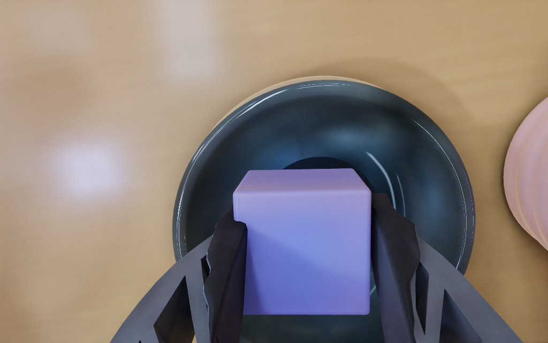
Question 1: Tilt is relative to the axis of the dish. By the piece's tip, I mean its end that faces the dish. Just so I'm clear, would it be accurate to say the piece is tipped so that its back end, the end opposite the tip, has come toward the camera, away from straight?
Yes

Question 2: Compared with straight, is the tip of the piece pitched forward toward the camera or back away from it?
The tip is pitched back away from the camera.

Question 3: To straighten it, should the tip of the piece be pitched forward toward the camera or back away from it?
The tip should be pitched forward toward the camera.

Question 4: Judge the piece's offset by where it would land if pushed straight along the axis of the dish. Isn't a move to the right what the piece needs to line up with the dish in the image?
Yes

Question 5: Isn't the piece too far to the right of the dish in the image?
No

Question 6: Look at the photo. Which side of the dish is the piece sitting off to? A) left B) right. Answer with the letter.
A

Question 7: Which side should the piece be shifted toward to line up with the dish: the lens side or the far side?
the far side

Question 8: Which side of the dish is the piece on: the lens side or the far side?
the lens side
